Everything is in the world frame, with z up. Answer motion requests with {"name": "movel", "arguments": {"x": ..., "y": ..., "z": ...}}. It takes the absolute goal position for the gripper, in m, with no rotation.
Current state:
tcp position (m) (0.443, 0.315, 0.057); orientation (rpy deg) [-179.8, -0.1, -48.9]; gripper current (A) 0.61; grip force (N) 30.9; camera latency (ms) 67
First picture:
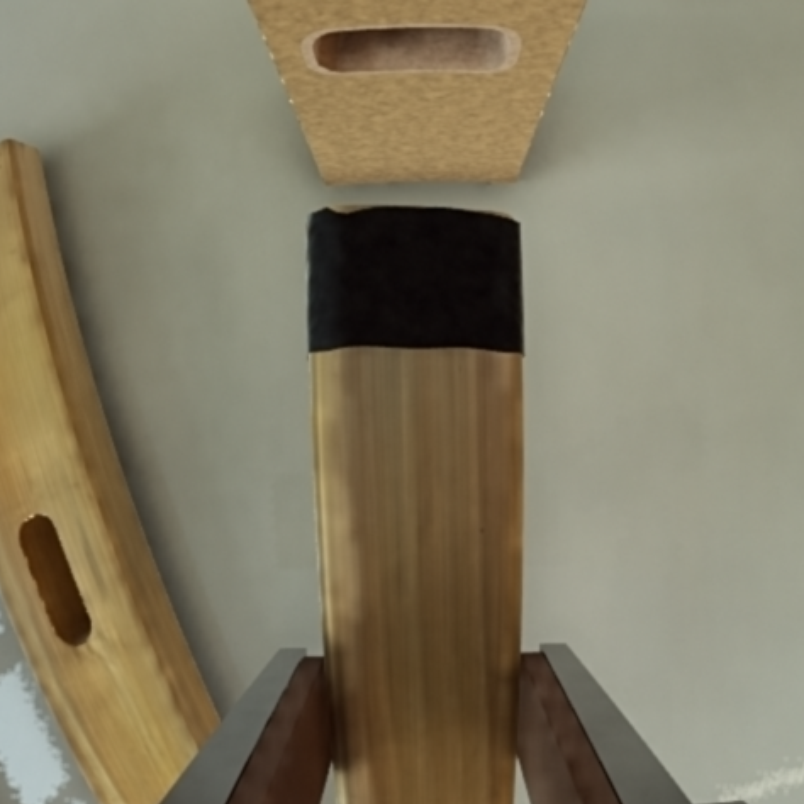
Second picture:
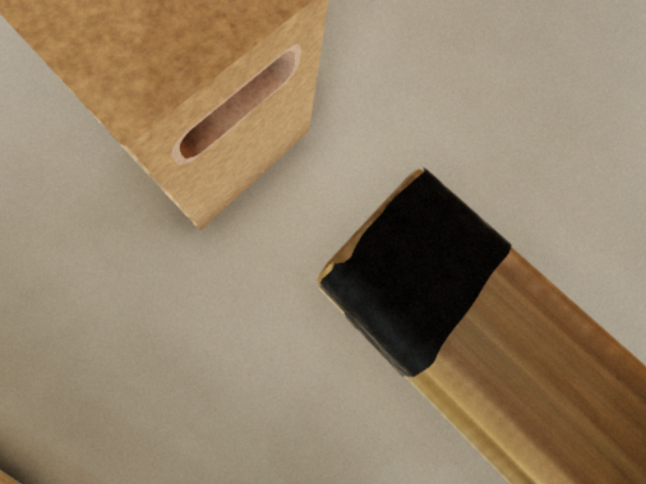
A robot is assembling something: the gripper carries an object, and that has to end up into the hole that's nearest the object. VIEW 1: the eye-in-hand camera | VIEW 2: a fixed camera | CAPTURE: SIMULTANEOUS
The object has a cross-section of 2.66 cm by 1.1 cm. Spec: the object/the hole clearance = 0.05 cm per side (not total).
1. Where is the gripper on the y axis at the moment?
0.315

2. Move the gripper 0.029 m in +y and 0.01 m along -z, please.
{"name": "movel", "arguments": {"x": 0.443, "y": 0.344, "z": 0.047}}
